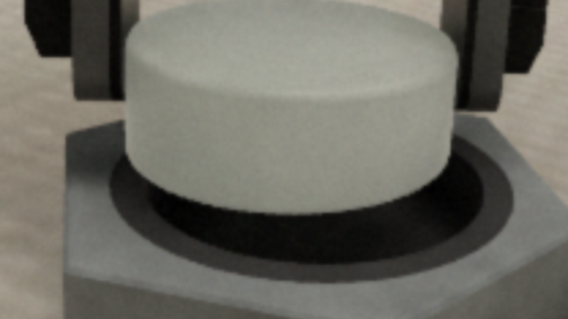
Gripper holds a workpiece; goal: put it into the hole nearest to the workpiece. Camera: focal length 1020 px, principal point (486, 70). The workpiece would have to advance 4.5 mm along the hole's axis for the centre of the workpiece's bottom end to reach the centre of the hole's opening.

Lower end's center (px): (292, 145)
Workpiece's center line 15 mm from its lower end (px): (295, 56)
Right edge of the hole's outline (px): (482, 184)
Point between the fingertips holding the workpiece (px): (295, 67)
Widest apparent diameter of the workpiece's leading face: 323 px
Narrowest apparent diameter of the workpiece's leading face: 125 px
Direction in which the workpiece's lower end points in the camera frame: [-0.09, 0.95, 0.31]
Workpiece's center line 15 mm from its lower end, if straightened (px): (297, 57)
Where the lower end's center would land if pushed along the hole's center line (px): (291, 170)
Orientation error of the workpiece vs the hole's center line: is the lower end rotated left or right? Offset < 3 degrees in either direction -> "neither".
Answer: neither
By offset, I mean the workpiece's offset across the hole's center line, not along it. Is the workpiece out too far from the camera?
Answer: Yes
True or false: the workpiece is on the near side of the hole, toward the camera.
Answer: False
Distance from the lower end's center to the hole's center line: 5 mm
